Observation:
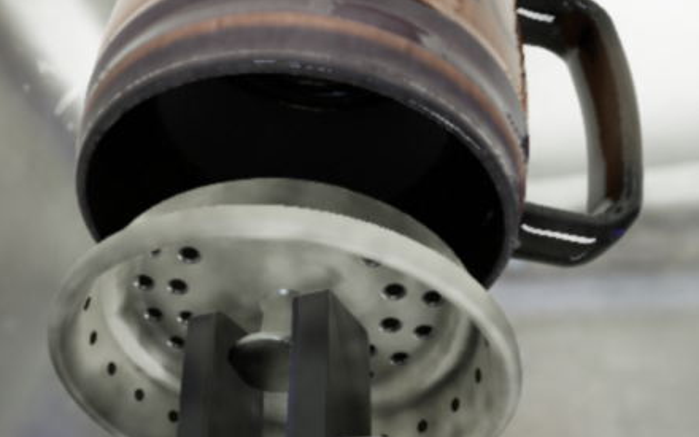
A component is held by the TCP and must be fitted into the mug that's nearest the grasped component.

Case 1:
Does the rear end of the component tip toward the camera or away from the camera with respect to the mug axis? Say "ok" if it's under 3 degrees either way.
toward

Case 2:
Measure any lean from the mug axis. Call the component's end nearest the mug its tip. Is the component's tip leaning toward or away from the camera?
It's leaning away from the camera.

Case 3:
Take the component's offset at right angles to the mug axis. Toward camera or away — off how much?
6.1 mm away from the camera.

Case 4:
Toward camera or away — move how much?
6.1 mm toward the camera.

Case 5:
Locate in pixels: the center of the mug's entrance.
[284, 247]

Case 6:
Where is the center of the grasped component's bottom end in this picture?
[283, 303]

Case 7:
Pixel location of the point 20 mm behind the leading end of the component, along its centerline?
[272, 383]

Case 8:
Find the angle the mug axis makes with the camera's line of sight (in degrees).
54 degrees

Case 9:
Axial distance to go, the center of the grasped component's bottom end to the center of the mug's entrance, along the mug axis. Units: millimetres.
9.3 mm

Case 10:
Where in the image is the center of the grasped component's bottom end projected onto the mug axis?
[278, 286]

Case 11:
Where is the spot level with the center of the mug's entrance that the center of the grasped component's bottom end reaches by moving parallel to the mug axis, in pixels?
[289, 265]
